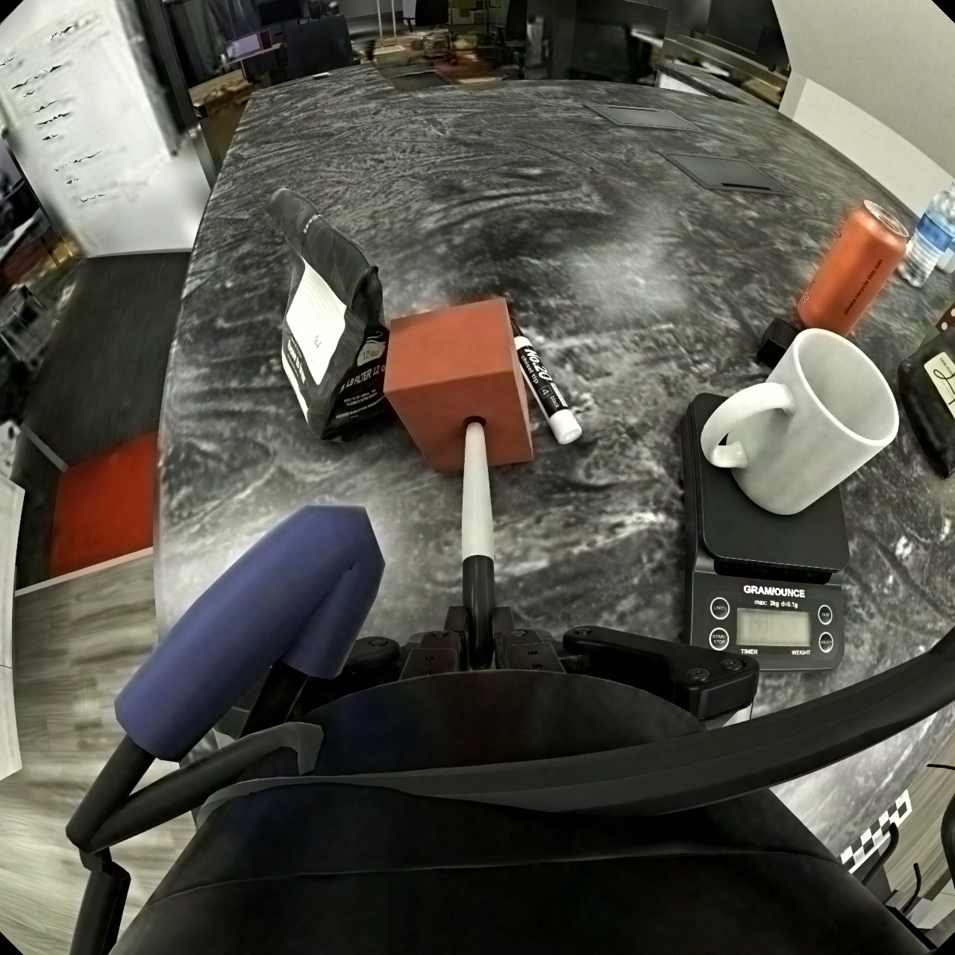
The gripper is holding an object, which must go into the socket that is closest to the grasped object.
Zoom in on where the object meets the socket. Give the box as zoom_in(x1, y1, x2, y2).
zoom_in(410, 390, 540, 520)
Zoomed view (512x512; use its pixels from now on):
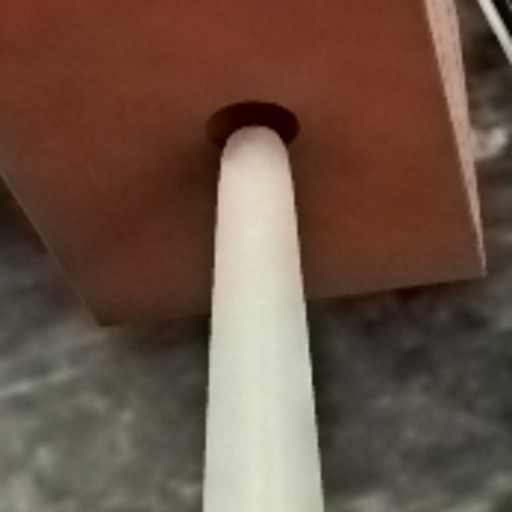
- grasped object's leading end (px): (254, 139)
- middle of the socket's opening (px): (252, 128)
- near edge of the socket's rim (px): (251, 101)
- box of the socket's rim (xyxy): [205, 101, 299, 154]
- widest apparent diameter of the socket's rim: 94 px
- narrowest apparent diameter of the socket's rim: 52 px
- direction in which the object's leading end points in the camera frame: [-0.02, -0.75, 0.66]
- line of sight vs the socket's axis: 56°
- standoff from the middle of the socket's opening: 1.7 mm
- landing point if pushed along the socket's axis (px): (254, 129)
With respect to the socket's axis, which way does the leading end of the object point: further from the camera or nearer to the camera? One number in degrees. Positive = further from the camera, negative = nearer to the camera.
14
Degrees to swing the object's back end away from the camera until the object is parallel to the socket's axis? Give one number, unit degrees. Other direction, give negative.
14
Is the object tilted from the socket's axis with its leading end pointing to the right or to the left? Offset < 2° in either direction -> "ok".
ok
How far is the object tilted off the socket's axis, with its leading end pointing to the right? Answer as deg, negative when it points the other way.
1
